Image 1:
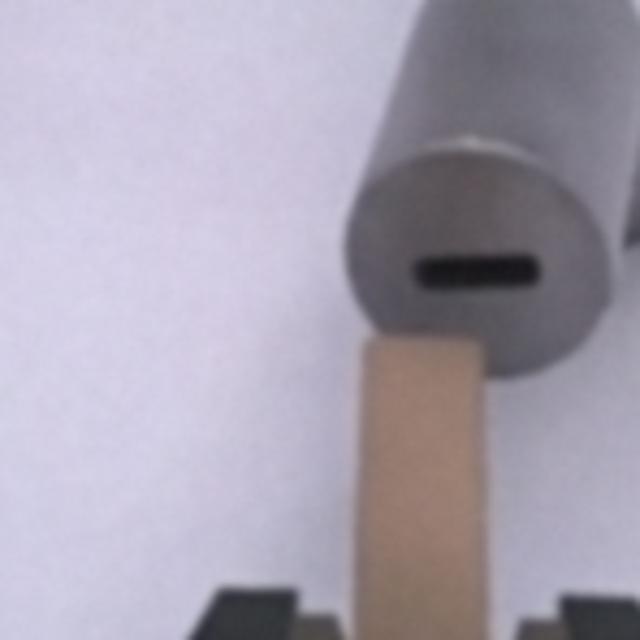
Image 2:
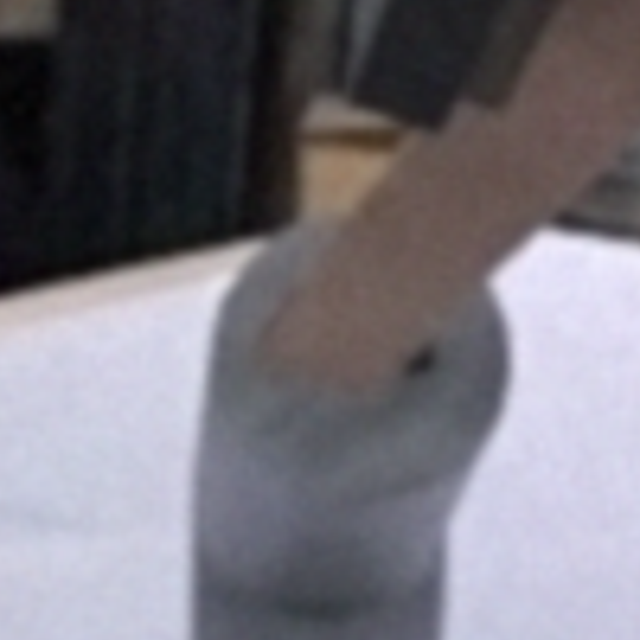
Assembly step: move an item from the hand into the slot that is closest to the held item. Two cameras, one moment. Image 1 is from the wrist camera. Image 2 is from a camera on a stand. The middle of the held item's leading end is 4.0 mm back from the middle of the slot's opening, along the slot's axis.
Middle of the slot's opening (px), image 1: (476,272)
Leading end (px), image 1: (422,343)
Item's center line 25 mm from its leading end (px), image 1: (421,617)
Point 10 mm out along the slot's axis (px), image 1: (452,365)
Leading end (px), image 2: (311,372)
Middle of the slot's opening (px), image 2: (363,352)
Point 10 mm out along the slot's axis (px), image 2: (383,289)
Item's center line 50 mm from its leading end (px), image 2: (636,11)
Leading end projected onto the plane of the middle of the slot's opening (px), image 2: (305,396)
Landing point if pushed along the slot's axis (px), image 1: (432,308)

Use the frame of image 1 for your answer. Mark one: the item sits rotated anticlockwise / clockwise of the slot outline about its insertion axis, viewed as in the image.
clockwise

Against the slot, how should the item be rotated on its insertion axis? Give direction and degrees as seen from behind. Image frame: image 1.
Anticlockwise 13°

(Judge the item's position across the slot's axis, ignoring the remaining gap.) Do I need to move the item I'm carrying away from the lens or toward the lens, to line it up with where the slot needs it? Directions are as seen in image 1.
I need to move it toward the lens.

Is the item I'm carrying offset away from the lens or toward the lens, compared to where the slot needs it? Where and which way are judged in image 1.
It's offset away from the lens.

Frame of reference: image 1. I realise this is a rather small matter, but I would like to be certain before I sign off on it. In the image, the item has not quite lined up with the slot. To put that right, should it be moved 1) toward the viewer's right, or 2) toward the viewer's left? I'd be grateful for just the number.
1

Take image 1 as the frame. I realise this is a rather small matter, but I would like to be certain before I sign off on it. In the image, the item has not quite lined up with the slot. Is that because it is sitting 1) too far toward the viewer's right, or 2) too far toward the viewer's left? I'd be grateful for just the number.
2

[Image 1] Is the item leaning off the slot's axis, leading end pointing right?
No

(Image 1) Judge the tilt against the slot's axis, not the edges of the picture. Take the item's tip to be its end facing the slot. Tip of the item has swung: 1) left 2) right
1
